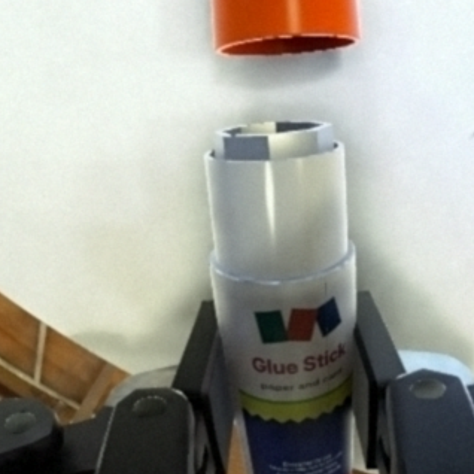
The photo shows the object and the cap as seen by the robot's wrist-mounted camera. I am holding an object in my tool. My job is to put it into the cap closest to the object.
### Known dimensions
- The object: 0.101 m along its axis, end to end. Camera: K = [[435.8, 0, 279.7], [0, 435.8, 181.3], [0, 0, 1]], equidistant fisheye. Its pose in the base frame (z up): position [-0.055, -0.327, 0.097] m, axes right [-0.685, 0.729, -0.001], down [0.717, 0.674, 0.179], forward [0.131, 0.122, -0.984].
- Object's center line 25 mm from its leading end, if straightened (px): [282, 263]
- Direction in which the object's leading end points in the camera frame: [-0.07, -0.97, -0.23]
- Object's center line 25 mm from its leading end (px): [282, 260]

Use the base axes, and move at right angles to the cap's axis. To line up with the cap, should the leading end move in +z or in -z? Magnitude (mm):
6.8 mm -z
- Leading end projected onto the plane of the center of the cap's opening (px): [265, 43]

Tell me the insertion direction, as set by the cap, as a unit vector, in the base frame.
[-0.68, -0.74, 0.00]
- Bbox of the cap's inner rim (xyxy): [220, 35, 356, 55]

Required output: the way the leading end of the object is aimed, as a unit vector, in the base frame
[-0.68, -0.73, 0.05]

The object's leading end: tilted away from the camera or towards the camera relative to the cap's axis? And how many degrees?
3° towards

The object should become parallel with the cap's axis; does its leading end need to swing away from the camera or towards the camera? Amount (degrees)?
3° away
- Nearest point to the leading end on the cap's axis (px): [293, 124]
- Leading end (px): [272, 127]
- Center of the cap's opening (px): [288, 46]

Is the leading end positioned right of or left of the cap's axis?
Left

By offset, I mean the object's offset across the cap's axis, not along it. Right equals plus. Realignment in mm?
4.0 mm

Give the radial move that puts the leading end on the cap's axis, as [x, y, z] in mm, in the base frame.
[-2.9, 2.7, -6.8]
